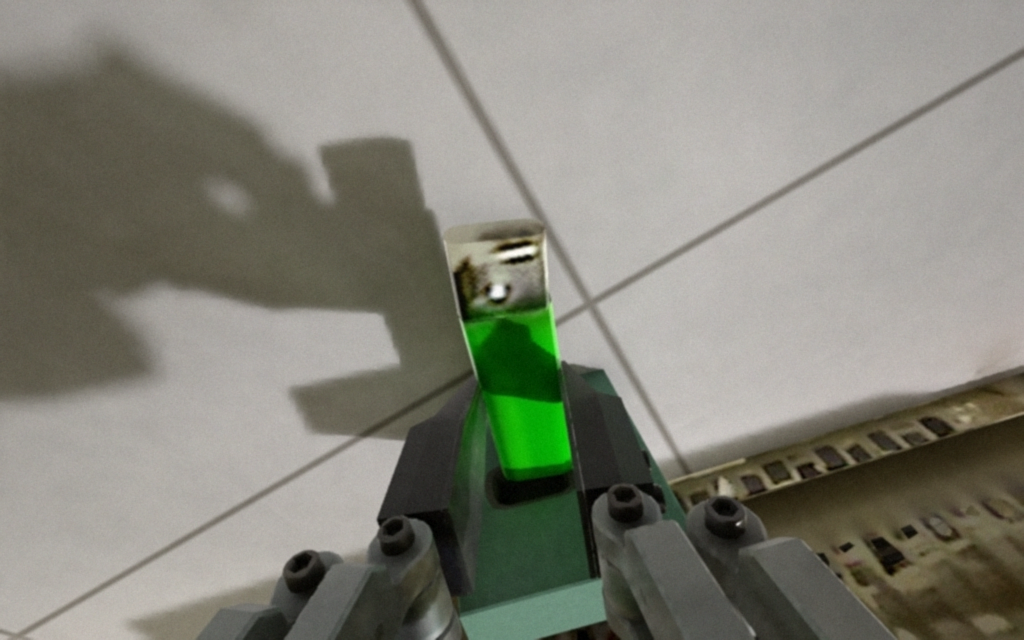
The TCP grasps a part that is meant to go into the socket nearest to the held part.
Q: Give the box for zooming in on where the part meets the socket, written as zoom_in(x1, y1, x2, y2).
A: zoom_in(350, 220, 720, 590)
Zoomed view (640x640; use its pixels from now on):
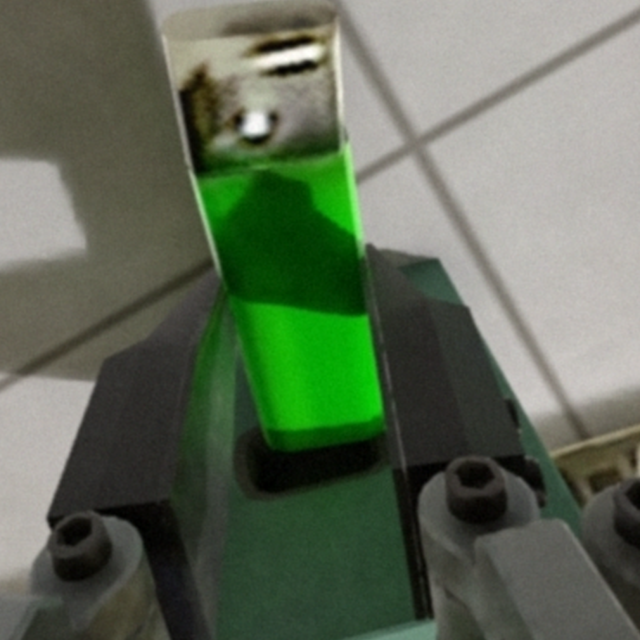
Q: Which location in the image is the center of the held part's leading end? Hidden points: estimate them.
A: (325, 418)
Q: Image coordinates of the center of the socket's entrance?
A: (313, 449)
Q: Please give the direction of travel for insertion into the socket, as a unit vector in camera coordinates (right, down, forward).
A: [0.14, 0.82, 0.55]
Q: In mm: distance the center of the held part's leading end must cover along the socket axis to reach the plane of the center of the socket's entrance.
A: 3.8 mm
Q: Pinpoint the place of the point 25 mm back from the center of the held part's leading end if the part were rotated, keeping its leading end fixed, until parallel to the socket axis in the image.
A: (308, 321)
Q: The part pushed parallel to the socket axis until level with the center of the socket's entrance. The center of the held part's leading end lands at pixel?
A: (327, 432)
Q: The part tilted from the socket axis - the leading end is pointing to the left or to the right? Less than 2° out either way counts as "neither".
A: neither
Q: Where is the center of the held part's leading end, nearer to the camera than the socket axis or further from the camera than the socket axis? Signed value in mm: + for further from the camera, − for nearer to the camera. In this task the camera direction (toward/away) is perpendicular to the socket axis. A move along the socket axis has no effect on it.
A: 3.2
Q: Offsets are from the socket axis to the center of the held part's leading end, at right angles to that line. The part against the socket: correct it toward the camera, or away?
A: toward the camera
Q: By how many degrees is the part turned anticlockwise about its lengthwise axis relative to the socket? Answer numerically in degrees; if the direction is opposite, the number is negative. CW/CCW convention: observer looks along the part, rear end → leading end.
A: -7
